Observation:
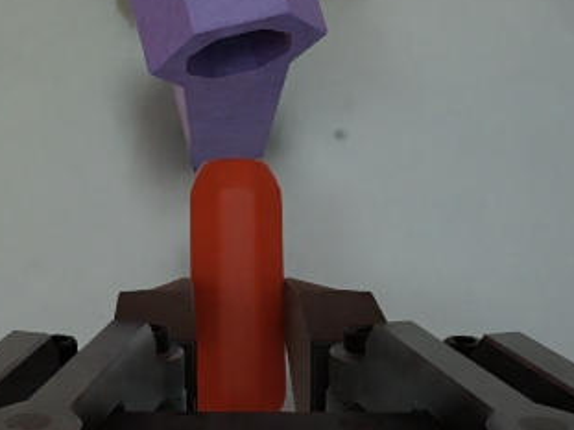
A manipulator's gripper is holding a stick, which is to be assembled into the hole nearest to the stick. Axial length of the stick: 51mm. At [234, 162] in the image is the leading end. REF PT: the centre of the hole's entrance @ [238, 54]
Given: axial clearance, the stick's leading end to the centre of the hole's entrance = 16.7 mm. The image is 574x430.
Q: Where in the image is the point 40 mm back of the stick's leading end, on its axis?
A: [237, 371]

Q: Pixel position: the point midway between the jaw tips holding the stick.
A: [235, 292]

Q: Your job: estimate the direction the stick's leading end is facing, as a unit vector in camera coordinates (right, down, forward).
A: [0.01, -0.98, 0.20]

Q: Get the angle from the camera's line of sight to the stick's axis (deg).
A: 81 degrees

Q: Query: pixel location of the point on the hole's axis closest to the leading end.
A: [261, 135]

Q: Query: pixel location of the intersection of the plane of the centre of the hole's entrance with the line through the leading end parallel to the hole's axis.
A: [213, 84]

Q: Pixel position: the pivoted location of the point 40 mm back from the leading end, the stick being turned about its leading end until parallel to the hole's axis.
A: [288, 364]

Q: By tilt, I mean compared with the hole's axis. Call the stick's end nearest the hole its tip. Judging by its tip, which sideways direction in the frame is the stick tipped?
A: Right

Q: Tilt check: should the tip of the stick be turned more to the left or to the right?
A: left

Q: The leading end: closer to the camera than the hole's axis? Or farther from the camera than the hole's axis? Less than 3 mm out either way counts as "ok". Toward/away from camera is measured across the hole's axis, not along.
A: farther

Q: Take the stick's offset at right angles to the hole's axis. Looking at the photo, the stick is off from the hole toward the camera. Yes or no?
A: No

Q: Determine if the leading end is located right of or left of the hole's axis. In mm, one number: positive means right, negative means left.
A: -6.2

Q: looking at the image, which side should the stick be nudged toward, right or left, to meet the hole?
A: right

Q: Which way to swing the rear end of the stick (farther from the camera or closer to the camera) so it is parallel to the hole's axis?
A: closer

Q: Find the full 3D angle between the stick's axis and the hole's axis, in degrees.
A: 15 degrees
